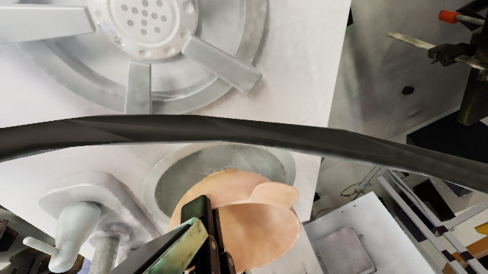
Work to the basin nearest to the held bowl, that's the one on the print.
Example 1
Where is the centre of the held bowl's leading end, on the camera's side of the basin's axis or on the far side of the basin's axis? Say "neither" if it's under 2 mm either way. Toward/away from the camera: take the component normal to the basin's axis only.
Camera's side
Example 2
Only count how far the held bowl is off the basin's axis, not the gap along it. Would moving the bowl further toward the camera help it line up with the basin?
No
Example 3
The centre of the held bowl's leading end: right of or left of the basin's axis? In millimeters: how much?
Right, 4 mm
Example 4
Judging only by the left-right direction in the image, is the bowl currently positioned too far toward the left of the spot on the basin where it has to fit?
No
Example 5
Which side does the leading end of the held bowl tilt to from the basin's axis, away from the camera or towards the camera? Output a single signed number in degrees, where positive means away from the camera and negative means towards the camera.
4
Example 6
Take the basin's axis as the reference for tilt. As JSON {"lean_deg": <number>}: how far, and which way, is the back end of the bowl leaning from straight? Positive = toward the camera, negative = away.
{"lean_deg": 4}
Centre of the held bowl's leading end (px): (228, 193)
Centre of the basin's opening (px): (224, 191)
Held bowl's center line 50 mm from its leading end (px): (235, 237)
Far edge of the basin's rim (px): (230, 223)
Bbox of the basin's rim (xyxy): [155, 145, 285, 225]
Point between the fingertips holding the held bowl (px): (200, 206)
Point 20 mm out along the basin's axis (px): (227, 207)
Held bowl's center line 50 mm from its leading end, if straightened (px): (237, 239)
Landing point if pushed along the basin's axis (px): (227, 188)
